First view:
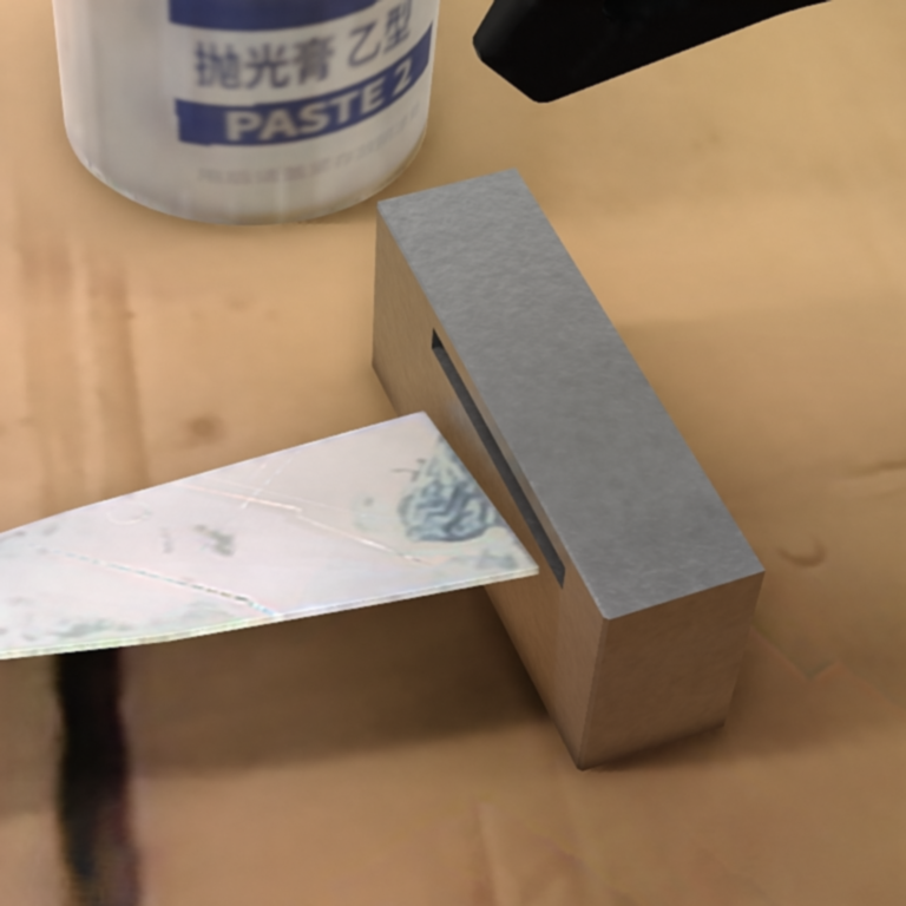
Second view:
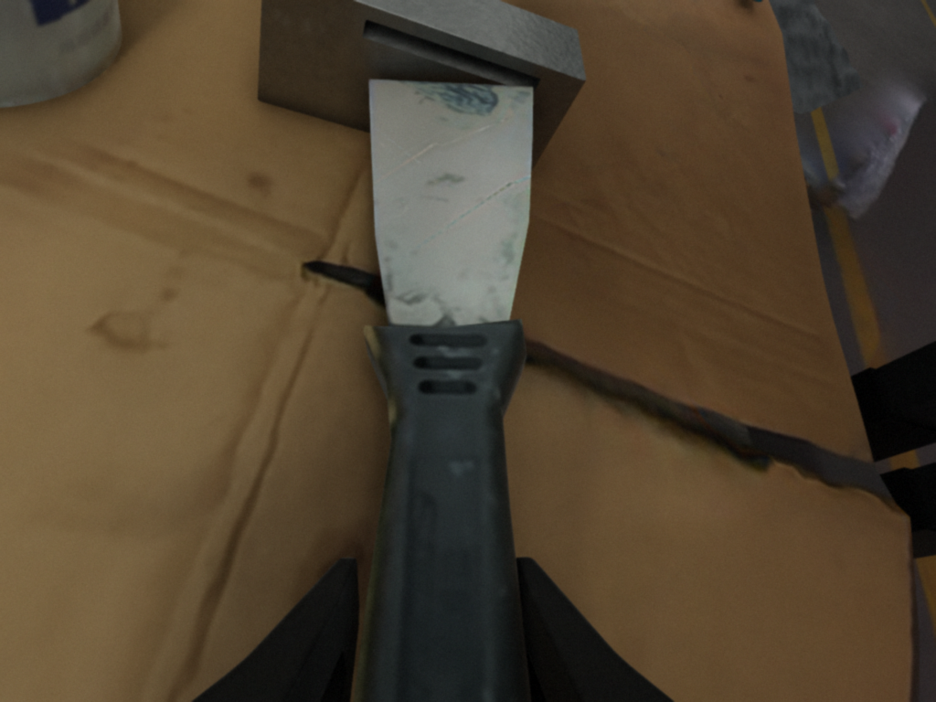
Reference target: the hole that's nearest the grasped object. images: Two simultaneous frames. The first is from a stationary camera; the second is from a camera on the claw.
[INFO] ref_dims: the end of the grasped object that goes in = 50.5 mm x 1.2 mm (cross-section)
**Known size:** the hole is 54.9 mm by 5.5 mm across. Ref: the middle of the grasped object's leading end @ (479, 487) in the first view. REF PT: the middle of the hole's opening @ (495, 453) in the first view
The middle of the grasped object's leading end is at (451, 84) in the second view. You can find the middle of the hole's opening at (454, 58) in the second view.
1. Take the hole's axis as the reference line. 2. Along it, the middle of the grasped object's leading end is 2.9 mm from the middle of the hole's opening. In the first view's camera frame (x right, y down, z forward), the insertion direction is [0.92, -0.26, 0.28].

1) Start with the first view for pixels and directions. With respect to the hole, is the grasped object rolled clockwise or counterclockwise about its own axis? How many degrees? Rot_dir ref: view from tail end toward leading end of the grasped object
Counterclockwise, 17°
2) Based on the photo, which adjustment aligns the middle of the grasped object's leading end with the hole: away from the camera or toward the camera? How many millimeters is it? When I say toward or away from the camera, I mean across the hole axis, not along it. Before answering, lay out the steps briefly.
The first view: leading end at (479, 487), hole at (495, 453)
The second view: leading end at (451, 84), hole at (454, 58)
Let g be the gap along the axis, d the offset away from the first view's camera, and s the offset downward in the first view
s ≈ 4.7 mm
In the first view it looks 4.1 mm out along the axis: 0.95 g + 0.3 d = 4.1
In the second view it looks -1.0 mm across the axis (right is positive): -0.82 d + 0.57 s = -1.0
Solving: g = 2.9 mm, d = 4.5 mm
Answer: Toward, 4.5 mm
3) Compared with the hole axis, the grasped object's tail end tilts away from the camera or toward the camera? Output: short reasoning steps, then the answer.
Leading end at (479, 487)
50 mm back along its center line: (187, 553)
If it were straight, that would be at (189, 571)
The difference has a component of 1.6 px toward the camera
At about 0.97 px/mm, that's 1.6 / 0.97 = 1.6 mm
Its tail end leans asin(1.6 / 50) = 2° that way, so its leading end points away from the camera
Answer: Toward
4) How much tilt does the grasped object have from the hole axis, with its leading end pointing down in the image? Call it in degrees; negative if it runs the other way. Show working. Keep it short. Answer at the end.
Leading end at (479, 487)
50 mm back along its center line: (187, 553)
If it were straight, that would be at (189, 571)
The difference has a component of 18.3 px up in the image
At about 6.31 px/mm, that's 18.3 / 6.31 = 2.9 mm
Its tail end leans asin(2.9 / 50) = 3° that way, so its leading end points down in the image
Answer: +3
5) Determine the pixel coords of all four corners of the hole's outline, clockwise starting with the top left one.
(432, 326), (565, 568), (562, 589), (431, 348)
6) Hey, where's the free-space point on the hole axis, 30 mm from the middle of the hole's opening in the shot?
(322, 502)
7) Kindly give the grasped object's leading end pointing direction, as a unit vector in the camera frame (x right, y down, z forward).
[0.93, -0.20, 0.31]
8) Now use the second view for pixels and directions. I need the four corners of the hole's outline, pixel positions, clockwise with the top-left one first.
(365, 19), (541, 78), (533, 93), (362, 37)
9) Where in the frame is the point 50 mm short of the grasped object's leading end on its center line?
(449, 195)
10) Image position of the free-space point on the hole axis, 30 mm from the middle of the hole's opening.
(454, 126)
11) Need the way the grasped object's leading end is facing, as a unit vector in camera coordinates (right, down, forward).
[-0.01, -0.84, 0.55]
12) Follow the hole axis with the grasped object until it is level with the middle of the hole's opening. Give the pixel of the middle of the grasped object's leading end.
(451, 78)
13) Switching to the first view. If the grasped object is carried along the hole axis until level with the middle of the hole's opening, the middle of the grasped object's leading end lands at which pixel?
(495, 482)
